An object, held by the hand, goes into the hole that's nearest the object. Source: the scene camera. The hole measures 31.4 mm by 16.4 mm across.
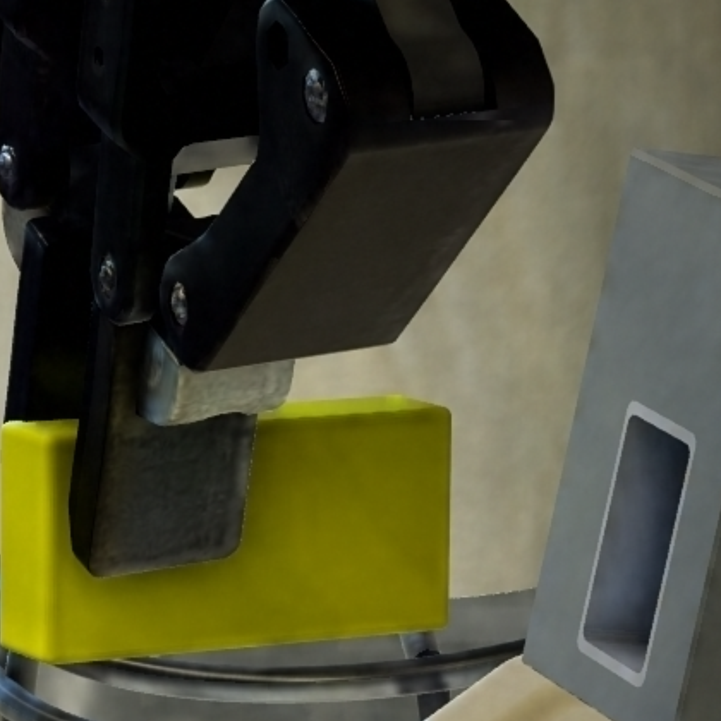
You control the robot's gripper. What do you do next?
Swing the object's back end 8° up in the image, pivoting on its leading end. Turn it 8° clockwise, as seen from its back end. Shift the object 2.0 mm down in the image and 1.2 mm towards the camera. Then push it straight in.

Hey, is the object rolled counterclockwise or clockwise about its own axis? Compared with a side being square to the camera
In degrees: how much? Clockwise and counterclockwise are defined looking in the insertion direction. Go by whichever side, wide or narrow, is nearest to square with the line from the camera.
clockwise, 11°

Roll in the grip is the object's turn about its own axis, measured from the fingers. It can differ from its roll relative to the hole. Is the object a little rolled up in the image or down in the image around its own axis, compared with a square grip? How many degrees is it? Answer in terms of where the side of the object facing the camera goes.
up, 22°
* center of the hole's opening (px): (635, 543)
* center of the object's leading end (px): (426, 511)
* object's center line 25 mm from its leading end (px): (256, 524)
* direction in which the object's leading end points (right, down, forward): [0.87, -0.07, 0.50]
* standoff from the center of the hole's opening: 31.3 mm
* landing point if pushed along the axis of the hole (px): (632, 527)
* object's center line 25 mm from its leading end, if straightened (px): (256, 497)
